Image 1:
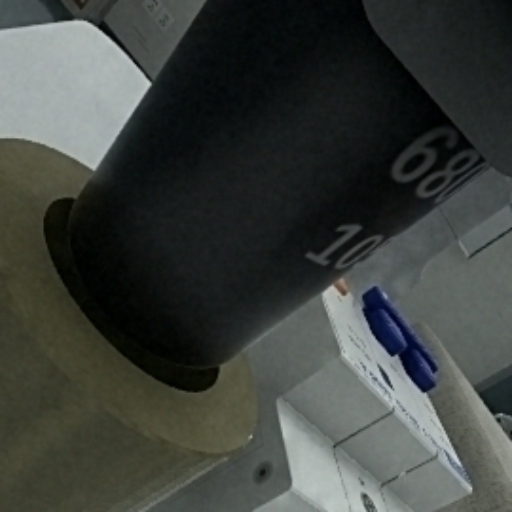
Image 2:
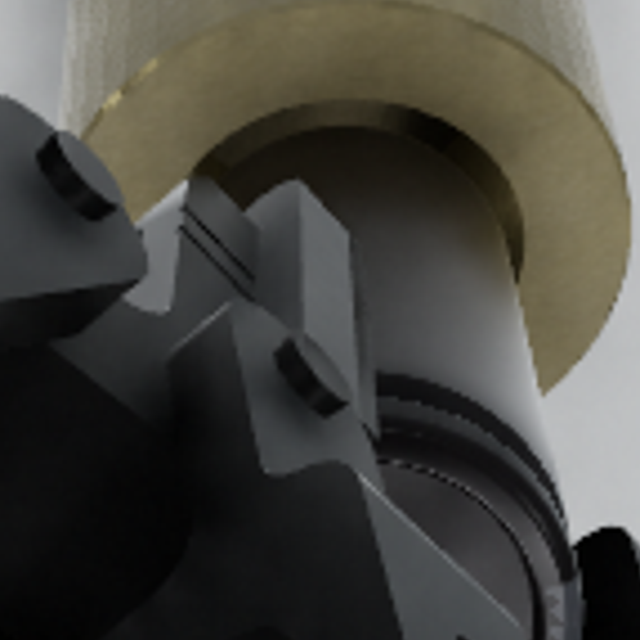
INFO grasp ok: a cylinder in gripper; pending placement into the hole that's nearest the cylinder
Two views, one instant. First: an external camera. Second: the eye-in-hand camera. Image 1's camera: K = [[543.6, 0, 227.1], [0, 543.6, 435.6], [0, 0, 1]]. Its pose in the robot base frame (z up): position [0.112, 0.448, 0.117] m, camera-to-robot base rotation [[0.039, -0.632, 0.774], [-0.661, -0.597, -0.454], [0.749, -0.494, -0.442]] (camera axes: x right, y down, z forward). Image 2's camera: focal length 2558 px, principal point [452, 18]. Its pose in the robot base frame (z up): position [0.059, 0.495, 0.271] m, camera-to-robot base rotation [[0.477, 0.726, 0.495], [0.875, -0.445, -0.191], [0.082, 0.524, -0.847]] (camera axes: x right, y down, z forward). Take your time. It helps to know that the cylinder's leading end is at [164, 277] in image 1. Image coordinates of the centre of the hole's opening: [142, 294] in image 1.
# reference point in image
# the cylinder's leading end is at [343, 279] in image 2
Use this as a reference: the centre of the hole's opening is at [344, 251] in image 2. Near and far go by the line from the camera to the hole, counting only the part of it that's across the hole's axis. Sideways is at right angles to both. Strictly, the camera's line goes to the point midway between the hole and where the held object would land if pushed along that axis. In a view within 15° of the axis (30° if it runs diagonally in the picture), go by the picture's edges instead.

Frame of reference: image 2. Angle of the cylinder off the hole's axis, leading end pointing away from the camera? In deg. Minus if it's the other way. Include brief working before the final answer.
If it were straight, the cylinder would be seen about 38° from end-on
It's seen about 21° from end-on
Its back end leans 38 - 21 = 17° toward the camera, so its leading end points away from the camera
So: 17
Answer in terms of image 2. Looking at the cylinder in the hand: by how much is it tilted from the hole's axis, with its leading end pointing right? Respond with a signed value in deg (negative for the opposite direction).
1
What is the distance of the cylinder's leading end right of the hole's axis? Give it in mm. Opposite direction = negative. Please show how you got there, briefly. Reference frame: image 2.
Leading end at [343, 279], hole at [344, 251]
Gap along the axis ≈ 4.3 mm
Pushed straight in, it lands at [341, 251]
Its miss has a component of 2.5 px left
Scale that way ≈ 10.93 px/mm
Offset = 2.5 / 10.93 = 0.2 mm
So: -0.2
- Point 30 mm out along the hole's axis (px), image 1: [311, 143]
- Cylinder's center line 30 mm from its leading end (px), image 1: [323, 112]
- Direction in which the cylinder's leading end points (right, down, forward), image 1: [-0.63, 0.38, 0.68]
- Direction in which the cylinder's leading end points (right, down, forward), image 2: [-0.06, -0.26, 0.96]
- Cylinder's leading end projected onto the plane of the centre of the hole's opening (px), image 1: [143, 296]
